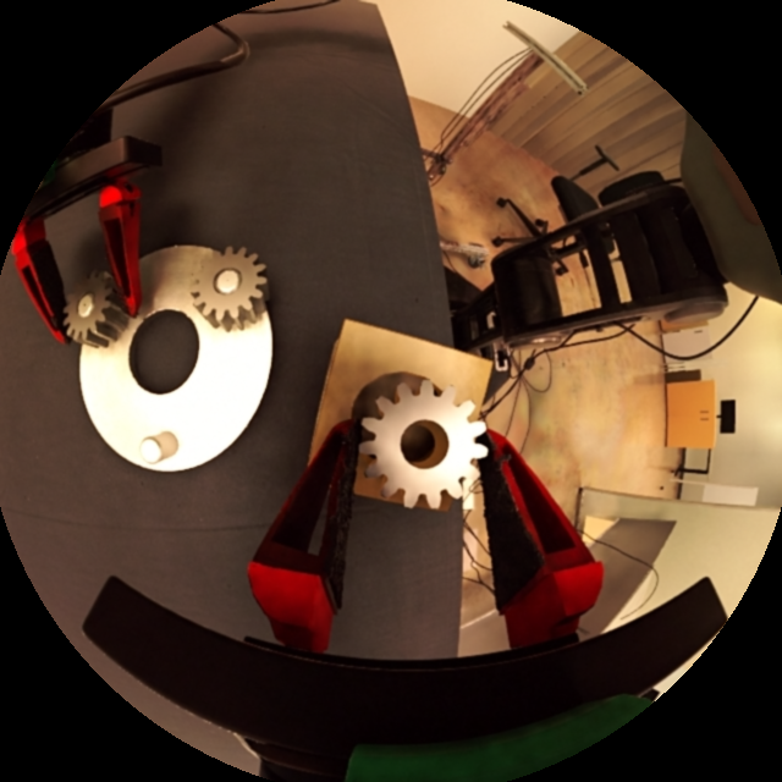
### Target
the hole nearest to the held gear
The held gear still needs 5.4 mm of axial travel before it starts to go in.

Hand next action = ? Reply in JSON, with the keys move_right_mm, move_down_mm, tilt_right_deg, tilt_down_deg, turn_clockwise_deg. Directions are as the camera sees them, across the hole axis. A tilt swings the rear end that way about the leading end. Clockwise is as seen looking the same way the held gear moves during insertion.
{"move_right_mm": -5.5, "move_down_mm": -7.0, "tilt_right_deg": 3, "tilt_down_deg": 13, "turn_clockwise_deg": 0}

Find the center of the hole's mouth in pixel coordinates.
[401, 424]

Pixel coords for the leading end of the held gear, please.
[416, 443]

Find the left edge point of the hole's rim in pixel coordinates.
[348, 425]

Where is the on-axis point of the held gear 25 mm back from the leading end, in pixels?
[425, 444]

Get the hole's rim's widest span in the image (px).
104 px

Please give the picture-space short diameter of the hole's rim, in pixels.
101 px

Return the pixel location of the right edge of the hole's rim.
[452, 423]

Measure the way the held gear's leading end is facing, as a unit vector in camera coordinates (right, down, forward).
[-0.02, 0.18, 0.98]

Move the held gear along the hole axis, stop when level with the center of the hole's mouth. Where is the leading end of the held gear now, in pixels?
[414, 440]

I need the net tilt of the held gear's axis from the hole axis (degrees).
14°
